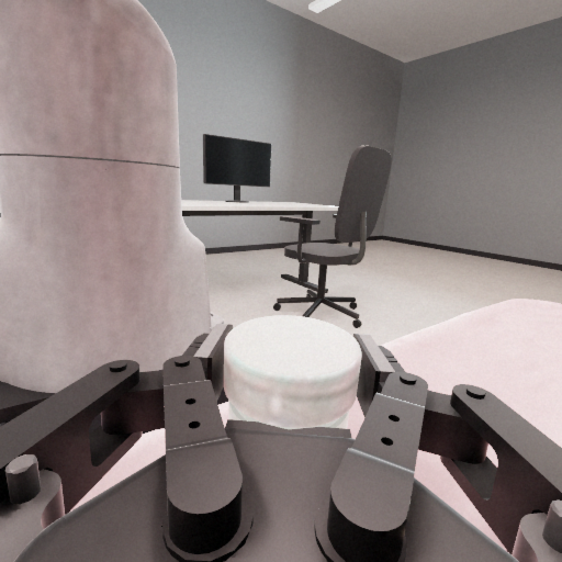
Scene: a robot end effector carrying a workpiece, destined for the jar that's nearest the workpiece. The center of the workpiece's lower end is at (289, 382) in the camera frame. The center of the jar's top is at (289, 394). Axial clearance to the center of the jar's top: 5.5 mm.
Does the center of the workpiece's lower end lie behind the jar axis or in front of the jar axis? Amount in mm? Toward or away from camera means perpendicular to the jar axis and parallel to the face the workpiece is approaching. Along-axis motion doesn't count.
0.8 mm behind
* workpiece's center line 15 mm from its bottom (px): (292, 350)
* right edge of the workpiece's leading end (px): (355, 388)
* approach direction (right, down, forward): [-0.05, 0.96, 0.27]
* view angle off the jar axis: 56 degrees
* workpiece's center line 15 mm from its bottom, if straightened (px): (291, 350)
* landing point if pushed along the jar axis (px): (289, 393)
